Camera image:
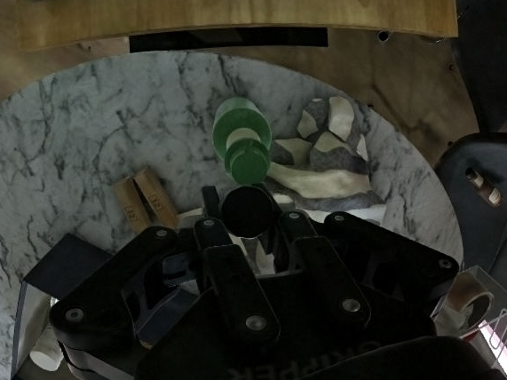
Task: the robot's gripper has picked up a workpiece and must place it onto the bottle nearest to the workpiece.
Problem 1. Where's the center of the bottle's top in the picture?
(249, 170)
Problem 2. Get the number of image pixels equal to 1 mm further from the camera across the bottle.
1.7
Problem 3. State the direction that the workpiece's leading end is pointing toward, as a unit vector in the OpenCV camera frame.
[-0.02, 0.16, 0.99]
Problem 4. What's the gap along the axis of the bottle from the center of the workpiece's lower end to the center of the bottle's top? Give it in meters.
0.0338 m
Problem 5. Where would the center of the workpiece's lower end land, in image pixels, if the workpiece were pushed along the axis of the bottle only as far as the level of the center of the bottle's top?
(238, 185)
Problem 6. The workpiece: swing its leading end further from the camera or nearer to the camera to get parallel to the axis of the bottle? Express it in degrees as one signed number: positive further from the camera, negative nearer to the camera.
-23
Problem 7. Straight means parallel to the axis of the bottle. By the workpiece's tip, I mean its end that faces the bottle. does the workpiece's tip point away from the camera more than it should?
yes
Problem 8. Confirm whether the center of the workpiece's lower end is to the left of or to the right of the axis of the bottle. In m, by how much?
0.0071 m left
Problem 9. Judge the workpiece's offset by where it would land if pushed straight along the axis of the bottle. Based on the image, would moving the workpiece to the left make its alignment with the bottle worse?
Yes
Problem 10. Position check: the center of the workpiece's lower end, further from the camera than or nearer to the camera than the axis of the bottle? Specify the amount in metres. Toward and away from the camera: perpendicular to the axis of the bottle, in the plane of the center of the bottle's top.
0.0082 m further
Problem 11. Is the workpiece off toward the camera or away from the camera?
away from the camera
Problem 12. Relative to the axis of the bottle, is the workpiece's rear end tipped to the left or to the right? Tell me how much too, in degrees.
12 degrees right
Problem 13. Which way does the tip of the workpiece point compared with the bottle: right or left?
Left
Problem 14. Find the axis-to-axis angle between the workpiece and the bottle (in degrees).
26
